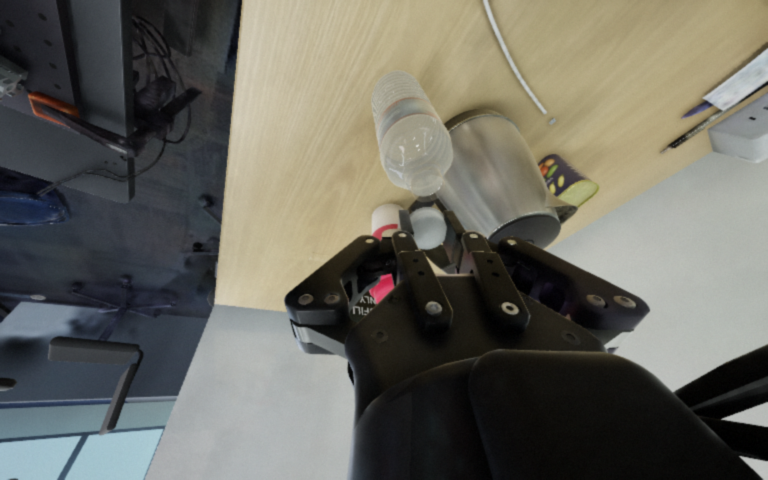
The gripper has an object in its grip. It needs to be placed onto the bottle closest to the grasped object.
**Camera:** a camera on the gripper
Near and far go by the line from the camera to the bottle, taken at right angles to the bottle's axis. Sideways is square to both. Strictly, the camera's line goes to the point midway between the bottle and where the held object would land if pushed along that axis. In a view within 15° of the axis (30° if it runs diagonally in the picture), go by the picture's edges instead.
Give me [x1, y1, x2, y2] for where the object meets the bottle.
[350, 160, 460, 270]
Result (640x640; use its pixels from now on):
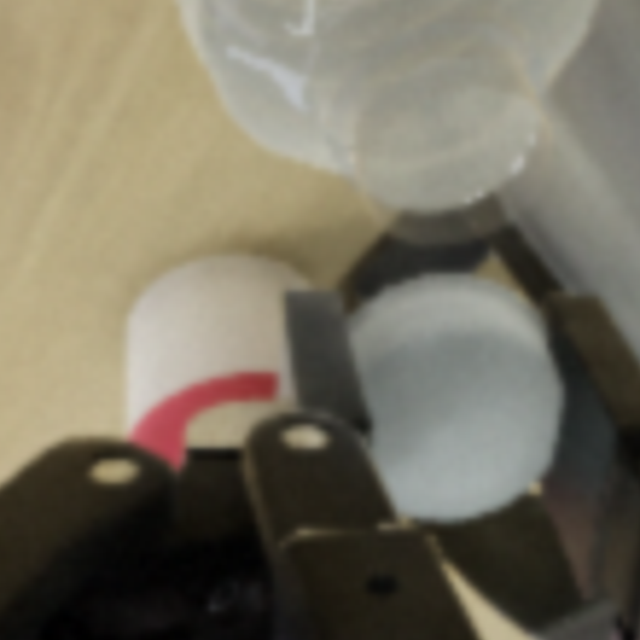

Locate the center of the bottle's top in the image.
(444, 137)

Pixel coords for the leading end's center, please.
(438, 380)

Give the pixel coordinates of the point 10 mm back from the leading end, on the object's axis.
(450, 421)

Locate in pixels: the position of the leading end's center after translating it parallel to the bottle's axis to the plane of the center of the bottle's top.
(388, 215)

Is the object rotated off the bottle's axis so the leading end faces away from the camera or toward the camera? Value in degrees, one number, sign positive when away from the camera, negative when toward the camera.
19

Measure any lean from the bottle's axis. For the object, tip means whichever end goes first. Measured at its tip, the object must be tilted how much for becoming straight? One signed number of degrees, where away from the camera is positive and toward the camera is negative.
-19°

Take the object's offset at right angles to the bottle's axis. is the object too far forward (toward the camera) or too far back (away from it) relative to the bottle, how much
too far back, 9.6 mm

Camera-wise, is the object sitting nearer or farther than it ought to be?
farther
